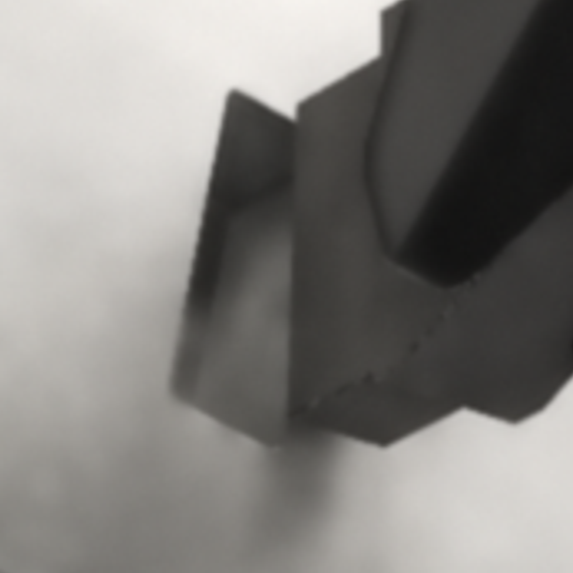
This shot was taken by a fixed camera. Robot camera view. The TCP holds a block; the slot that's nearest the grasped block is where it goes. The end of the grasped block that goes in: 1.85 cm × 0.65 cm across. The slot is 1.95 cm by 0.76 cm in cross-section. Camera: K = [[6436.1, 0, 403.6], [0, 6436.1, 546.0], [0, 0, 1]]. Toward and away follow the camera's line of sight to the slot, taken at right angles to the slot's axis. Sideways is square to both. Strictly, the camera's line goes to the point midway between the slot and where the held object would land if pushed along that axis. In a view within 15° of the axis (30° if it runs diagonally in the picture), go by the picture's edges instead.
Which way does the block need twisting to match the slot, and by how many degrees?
Clockwise, 10°
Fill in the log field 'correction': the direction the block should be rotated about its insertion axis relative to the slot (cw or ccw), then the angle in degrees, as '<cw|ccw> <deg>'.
cw 10
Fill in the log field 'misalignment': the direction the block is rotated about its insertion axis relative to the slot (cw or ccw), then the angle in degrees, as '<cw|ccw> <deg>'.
ccw 10
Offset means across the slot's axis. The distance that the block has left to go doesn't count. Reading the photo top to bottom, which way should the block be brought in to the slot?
Toward the top
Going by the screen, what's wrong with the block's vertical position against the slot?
It's low
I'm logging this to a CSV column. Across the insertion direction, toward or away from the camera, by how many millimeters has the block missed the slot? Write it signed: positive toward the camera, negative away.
-2.6
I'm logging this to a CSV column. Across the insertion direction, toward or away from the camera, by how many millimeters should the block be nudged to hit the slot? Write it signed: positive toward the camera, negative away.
2.6
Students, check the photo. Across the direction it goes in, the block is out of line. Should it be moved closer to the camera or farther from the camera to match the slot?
Closer
